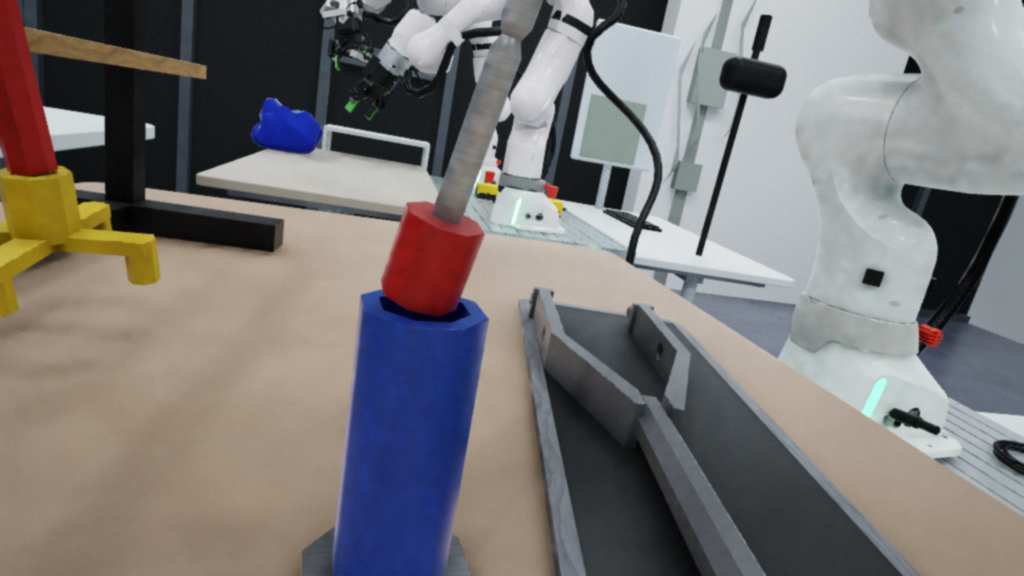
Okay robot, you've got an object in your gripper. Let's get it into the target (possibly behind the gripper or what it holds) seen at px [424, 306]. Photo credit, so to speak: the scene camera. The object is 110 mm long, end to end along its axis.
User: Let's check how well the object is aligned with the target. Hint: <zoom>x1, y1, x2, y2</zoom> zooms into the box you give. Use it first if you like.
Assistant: <zoom>270, 40, 620, 390</zoom>
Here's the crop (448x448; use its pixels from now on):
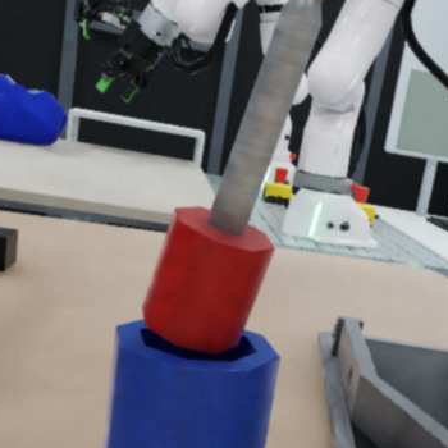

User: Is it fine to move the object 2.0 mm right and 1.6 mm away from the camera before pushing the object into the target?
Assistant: Not yet. Swing the object's top 11° left and 7° away from the camera, pivoting on its lower end. Then make that move, and push it straight in.
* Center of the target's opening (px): (198, 340)
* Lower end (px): (189, 327)
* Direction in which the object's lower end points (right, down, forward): [-0.37, 0.87, 0.34]
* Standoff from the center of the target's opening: 2.8 mm
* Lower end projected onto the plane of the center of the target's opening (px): (187, 342)
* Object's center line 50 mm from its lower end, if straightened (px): (227, 53)
